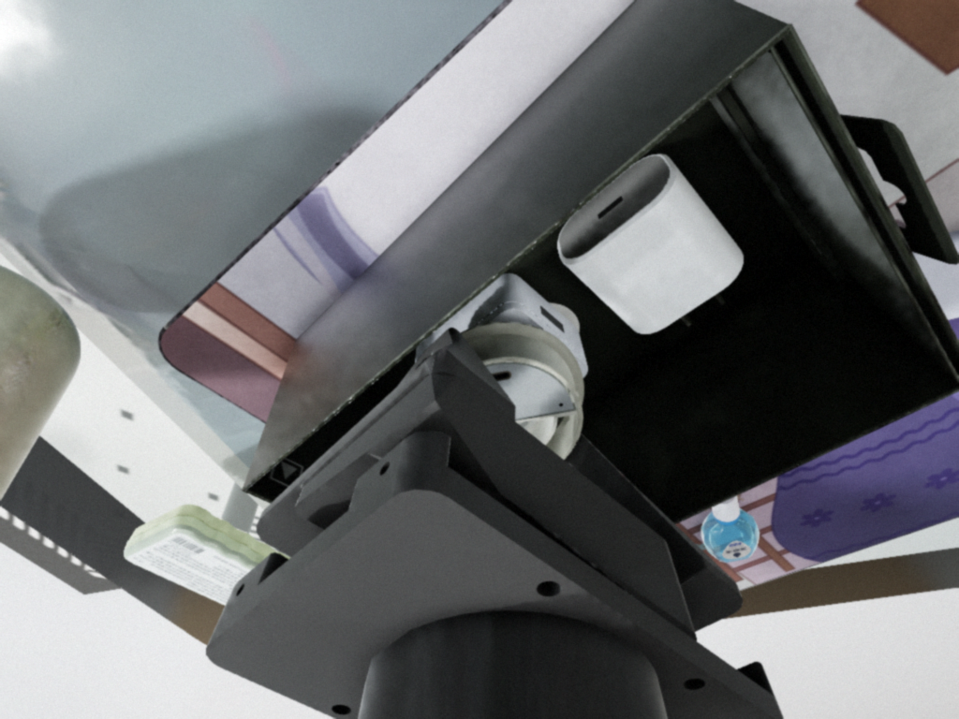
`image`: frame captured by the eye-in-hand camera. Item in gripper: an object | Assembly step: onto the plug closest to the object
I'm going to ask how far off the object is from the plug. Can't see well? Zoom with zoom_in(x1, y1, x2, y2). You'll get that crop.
zoom_in(290, 260, 660, 630)
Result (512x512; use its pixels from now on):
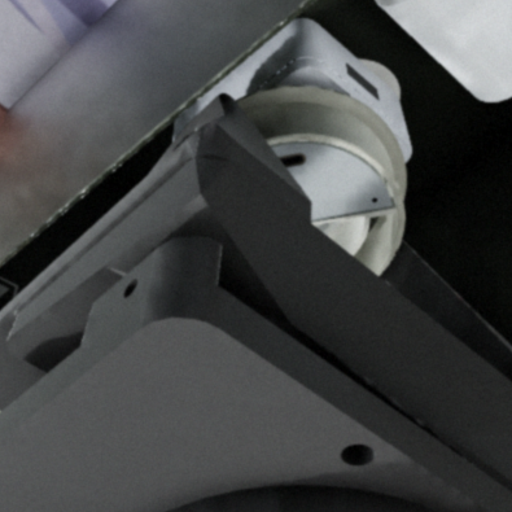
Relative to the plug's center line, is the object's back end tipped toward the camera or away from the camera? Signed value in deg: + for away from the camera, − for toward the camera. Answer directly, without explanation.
-12.4
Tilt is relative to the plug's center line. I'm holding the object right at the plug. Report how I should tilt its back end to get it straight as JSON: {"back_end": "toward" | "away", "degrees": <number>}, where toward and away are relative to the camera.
{"back_end": "away", "degrees": 12.4}
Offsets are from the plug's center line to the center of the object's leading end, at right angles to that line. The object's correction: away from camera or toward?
Away from the camera.
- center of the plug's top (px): [290, 166]
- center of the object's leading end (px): [293, 185]
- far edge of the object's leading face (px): [301, 273]
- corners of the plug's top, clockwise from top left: [159, 178], [308, 57], [423, 154], [275, 252]
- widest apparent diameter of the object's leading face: 224 px
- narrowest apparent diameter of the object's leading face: 190 px
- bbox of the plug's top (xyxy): [159, 57, 423, 252]
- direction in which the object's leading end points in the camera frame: [-0.03, -0.48, 0.88]
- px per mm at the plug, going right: 3.7
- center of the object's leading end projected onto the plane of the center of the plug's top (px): [291, 158]
